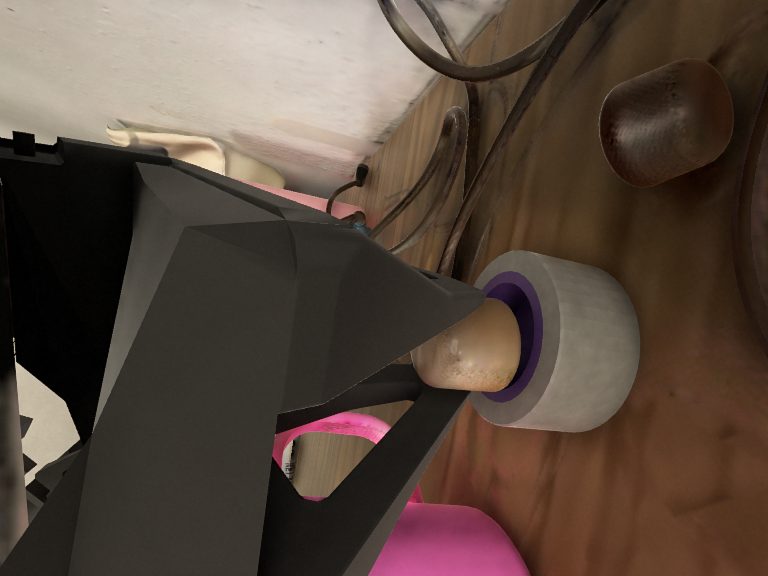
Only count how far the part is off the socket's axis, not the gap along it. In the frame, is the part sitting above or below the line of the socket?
Below
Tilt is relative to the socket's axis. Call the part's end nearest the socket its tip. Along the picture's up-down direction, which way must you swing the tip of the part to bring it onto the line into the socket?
Downward
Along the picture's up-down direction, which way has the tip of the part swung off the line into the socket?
Upward
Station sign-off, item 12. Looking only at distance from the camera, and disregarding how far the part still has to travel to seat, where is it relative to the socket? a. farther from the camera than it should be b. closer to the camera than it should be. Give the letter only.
b
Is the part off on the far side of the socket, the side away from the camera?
No
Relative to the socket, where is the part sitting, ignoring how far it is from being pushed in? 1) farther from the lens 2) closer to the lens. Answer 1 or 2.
2
